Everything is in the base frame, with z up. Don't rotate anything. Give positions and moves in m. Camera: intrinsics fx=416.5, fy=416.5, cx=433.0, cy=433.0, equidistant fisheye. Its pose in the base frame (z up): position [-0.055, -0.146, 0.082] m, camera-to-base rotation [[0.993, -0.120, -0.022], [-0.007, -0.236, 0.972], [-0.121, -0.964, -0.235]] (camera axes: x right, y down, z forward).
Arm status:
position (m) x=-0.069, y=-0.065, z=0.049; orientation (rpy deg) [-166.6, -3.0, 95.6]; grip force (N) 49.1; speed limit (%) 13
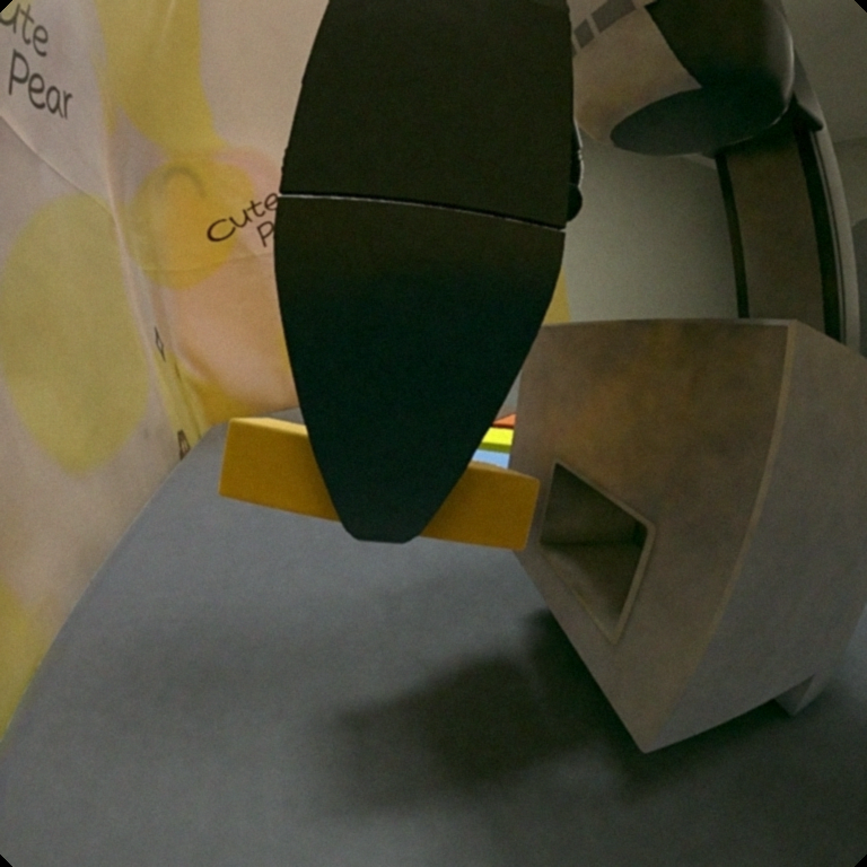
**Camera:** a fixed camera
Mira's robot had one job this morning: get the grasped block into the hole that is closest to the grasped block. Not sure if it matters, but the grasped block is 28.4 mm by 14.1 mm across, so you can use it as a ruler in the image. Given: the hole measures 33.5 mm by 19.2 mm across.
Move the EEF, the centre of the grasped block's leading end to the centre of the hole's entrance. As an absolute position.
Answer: x=-0.059, y=-0.085, z=0.049
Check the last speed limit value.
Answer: 13%
